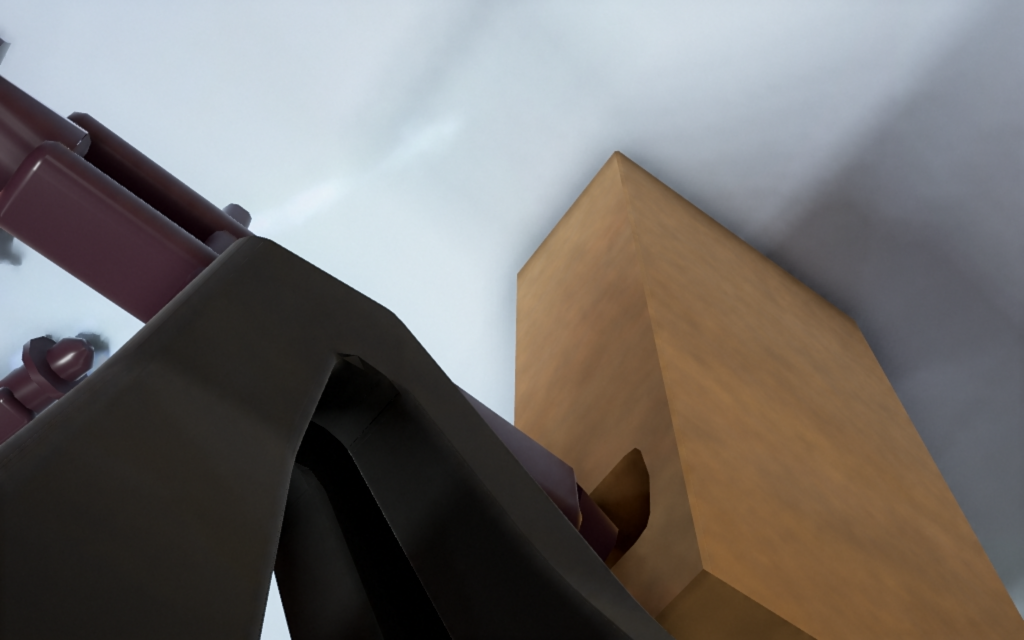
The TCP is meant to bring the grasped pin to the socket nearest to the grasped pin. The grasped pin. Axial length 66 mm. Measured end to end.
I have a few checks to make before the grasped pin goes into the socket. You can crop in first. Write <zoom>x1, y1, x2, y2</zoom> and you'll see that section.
<zoom>410, 280, 770, 640</zoom>
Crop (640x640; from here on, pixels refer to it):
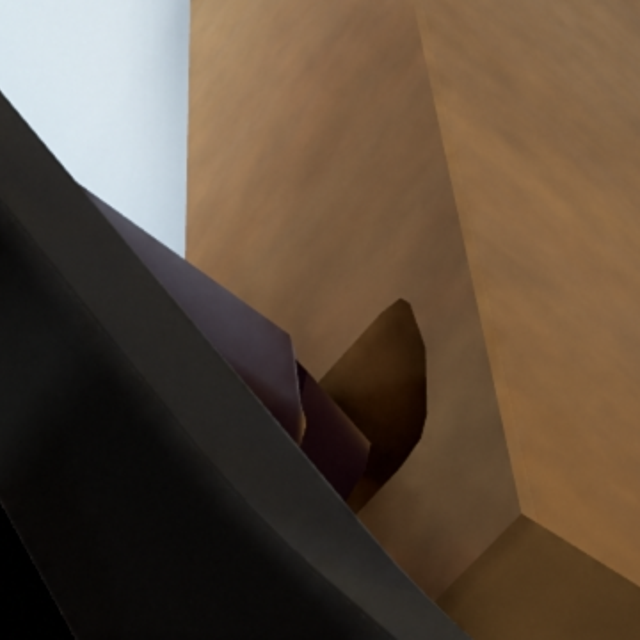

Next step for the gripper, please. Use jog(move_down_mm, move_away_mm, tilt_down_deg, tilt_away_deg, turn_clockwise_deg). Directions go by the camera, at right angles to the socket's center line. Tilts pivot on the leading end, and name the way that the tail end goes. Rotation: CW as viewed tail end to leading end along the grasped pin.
jog(-3.0, 1.6, 3, 5, 0)

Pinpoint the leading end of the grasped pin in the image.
(329, 481)

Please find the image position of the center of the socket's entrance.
(356, 422)

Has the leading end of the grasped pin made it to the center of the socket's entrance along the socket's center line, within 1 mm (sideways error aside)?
yes

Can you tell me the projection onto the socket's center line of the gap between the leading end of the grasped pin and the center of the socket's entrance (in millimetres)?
0.4

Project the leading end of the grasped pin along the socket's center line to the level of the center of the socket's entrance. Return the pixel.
(335, 484)

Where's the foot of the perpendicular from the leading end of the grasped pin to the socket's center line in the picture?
(350, 418)

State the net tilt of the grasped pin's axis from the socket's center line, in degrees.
6
